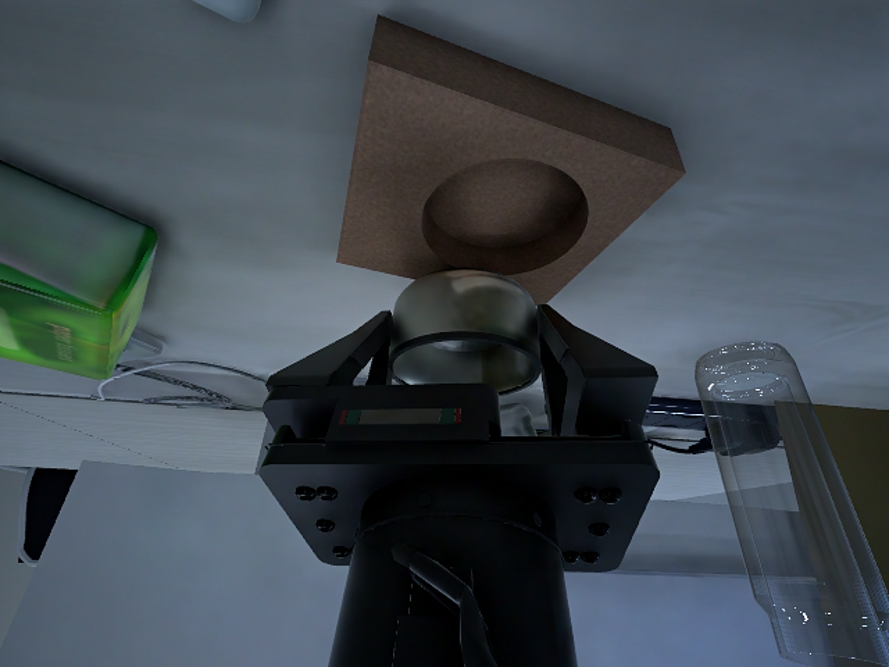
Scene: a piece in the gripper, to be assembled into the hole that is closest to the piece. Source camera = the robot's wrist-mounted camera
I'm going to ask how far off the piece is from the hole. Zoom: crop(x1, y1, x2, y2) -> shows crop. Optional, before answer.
crop(300, 20, 630, 350)
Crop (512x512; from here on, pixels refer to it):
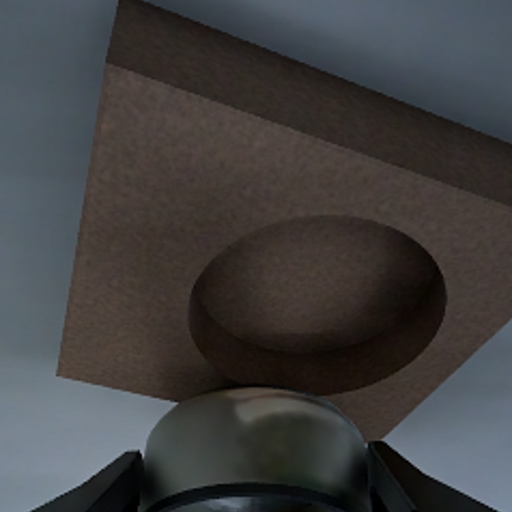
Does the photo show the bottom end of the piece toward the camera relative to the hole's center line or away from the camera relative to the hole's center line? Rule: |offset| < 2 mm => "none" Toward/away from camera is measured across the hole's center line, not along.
Away
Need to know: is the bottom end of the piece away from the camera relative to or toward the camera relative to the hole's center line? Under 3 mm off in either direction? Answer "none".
Away
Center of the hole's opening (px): (313, 322)
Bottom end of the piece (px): (254, 441)
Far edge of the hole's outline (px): (309, 396)
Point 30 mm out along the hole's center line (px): (317, 409)
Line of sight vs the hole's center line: 48 deg
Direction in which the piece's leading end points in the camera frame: [0.04, -0.88, 0.48]
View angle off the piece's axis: 57 deg
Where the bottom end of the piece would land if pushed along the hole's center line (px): (255, 403)
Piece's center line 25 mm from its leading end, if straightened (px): (253, 509)
